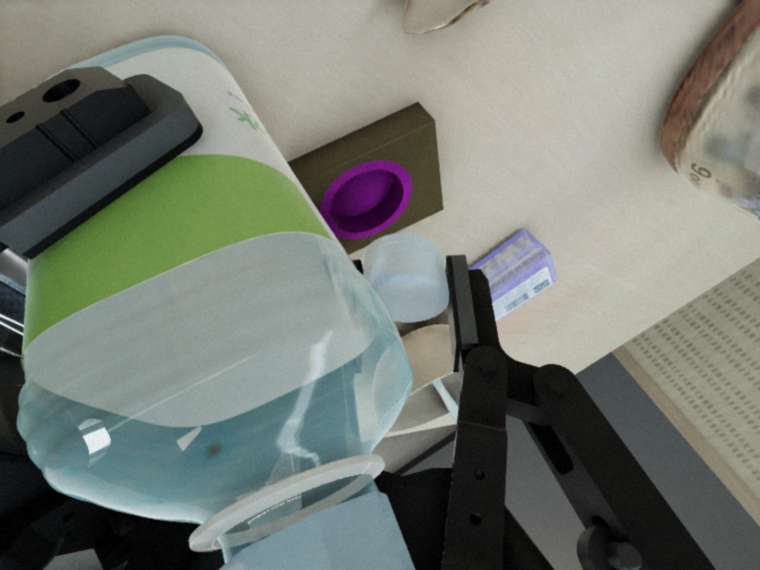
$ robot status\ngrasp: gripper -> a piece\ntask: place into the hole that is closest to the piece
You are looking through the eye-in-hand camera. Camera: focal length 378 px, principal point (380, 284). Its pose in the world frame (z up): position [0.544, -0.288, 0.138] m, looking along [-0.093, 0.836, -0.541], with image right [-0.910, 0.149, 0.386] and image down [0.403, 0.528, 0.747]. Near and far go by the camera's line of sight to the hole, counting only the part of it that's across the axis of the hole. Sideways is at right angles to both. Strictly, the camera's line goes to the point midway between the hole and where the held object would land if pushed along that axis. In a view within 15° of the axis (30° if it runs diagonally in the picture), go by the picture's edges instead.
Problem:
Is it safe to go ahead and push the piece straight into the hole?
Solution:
Not yet. Tilt the piece's tail end 23° right and 10° to the far side, pivoting on its leading end. Then slide it straight in.
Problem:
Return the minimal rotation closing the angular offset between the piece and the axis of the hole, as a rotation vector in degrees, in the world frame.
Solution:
[-4, -25, 0]
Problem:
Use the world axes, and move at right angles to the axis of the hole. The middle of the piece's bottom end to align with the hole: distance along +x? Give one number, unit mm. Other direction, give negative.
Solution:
0
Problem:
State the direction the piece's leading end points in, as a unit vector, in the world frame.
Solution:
[-0.42, 0.07, -0.91]
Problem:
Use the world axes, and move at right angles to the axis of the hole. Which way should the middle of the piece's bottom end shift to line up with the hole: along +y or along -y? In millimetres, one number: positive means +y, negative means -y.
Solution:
0
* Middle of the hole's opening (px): (367, 203)
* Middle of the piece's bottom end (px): (402, 260)
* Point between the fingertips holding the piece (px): (404, 284)
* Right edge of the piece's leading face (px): (441, 251)
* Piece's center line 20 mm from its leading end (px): (402, 302)
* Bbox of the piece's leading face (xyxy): [362, 232, 443, 284]
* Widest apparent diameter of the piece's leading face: 81 px
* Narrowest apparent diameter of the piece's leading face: 52 px
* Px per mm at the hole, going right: 2.2
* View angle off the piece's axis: 50°
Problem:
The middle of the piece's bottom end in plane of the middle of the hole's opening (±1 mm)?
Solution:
No
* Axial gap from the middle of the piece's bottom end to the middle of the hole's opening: 37 mm
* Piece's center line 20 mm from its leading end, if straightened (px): (425, 299)
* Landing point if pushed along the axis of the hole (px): (368, 202)
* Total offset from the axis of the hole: 0 mm
